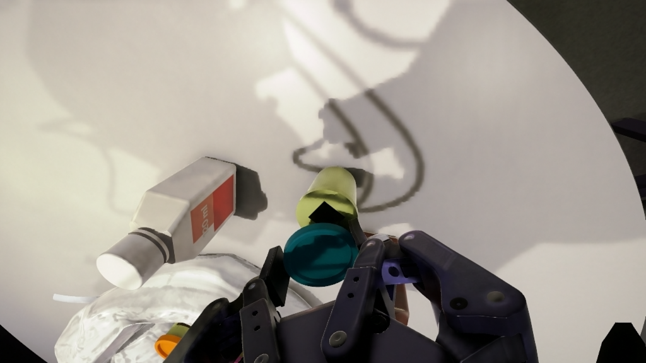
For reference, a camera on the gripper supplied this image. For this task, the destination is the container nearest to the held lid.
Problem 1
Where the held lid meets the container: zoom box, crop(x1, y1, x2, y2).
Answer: crop(240, 170, 380, 310)
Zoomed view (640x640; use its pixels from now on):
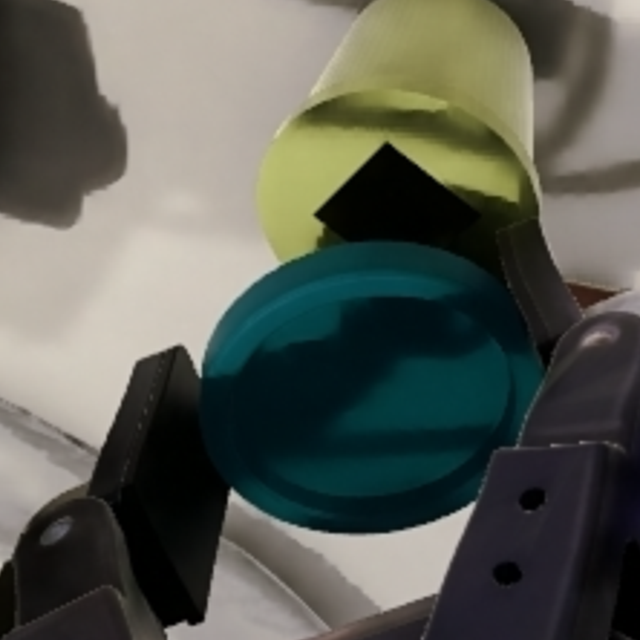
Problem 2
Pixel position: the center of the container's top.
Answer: (395, 215)
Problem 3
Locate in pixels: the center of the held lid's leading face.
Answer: (370, 378)
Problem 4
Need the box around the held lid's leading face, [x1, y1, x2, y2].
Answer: [201, 241, 535, 499]
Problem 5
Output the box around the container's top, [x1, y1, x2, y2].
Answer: [255, 89, 540, 327]
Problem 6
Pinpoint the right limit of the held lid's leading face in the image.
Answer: (529, 394)
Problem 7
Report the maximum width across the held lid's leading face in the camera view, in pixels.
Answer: 336 px
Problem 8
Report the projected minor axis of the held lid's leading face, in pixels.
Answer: 256 px
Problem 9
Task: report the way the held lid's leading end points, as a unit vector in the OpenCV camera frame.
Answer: [-0.10, -0.45, 0.89]
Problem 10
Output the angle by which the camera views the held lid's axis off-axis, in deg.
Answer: 43 degrees
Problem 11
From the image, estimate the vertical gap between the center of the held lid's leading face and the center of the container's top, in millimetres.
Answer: 19.9 mm
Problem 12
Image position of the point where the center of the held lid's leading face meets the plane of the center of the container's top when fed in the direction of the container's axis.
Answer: (391, 294)
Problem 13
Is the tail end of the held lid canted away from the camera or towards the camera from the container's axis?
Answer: Towards
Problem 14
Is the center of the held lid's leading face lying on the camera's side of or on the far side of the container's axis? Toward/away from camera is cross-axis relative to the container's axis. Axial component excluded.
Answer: Far side
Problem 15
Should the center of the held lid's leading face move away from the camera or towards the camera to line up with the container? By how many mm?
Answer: Towards, 15.8 mm
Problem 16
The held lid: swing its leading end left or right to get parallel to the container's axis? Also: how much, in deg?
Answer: Right, 15 degrees
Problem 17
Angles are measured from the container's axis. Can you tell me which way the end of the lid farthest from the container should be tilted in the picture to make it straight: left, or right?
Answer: Left
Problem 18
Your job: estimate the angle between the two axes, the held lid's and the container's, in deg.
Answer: 15 degrees
